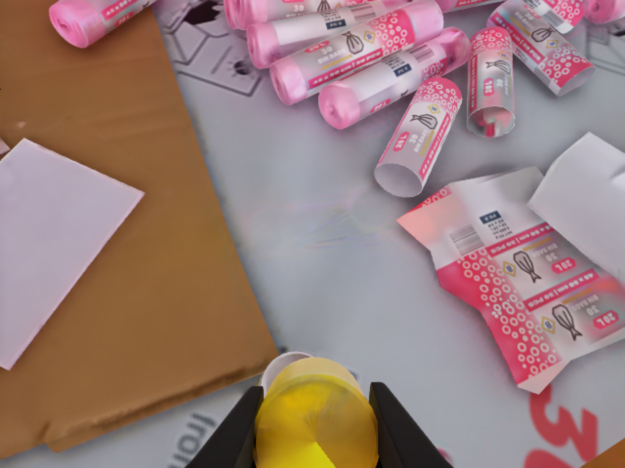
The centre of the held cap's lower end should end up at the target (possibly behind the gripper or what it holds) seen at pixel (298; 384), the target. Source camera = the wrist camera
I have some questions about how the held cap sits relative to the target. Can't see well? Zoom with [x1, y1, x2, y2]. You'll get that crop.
[180, 248, 400, 468]
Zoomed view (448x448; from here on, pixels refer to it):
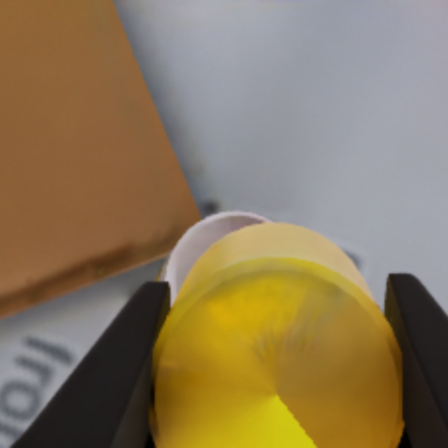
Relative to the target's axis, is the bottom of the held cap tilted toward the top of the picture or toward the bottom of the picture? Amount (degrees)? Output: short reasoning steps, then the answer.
Bottom at [274, 325]
20 mm back along its center line: [275, 369]
If it were straight, that would be at [297, 300]
The difference has a component of 67.1 px toward the bottom of the picture
At about 9.84 px/mm, that's 67.1 / 9.84 = 6.8 mm
Its top leans asin(6.8 / 20) = 20° that way, so its bottom points toward the top of the picture
So: Up, 20°
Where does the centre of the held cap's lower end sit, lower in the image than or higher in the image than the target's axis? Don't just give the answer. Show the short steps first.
Bottom at [274, 325], target at [240, 278]
Gap along the axis ≈ 7.2 mm
Pushed straight on, it lands at [267, 333]
Its miss has a component of 54.5 px toward the bottom of the picture
Scale that way ≈ 7.69 px/mm
Offset = 54.5 / 7.69 = 7.1 mm
So: Lower
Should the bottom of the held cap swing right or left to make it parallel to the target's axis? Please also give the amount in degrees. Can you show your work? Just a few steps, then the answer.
Bottom at [274, 325]
20 mm back along its center line: [275, 369]
If it were straight, that would be at [297, 300]
The difference has a component of 20.0 px left
At about 9.16 px/mm, that's 20.0 / 9.16 = 2.2 mm
Its top leans asin(2.2 / 20) = 6° that way, so its bottom points right
So: Left, 6°
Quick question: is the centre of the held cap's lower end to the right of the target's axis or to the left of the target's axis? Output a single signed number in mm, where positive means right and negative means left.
3.8
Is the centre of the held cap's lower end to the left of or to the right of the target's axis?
Right
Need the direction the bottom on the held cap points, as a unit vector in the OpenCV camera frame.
[0.00, 0.14, 0.99]
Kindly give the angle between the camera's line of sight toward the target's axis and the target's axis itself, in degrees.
11°
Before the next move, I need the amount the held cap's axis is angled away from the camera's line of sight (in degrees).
13°
